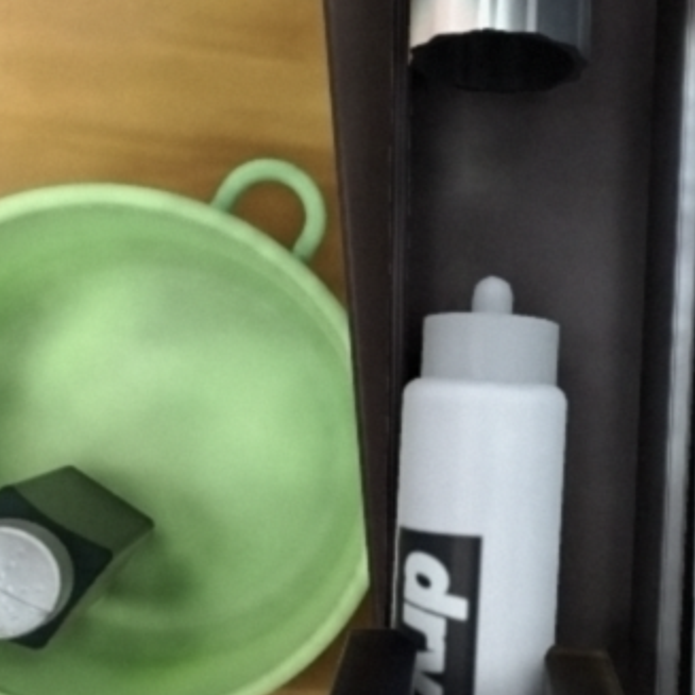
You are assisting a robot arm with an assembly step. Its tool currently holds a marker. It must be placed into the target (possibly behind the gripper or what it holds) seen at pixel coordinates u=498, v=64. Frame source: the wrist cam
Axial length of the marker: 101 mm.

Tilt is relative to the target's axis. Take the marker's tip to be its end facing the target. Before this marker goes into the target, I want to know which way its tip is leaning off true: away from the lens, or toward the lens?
Away from the lens
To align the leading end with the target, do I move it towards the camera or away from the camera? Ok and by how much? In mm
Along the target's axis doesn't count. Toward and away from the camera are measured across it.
Towards, 1.8 mm
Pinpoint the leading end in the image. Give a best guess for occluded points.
[494, 276]
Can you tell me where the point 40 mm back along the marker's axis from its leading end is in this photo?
[474, 648]
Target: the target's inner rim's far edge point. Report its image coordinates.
[497, 89]
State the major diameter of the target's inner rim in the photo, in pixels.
153 px
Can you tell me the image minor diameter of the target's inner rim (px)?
55 px
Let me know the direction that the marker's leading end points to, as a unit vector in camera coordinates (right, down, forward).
[0.05, -1.00, -0.01]
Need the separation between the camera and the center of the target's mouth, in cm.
9.5 cm
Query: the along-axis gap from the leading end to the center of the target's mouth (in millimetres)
21.2 mm
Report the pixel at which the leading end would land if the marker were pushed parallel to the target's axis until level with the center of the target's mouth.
[500, 70]
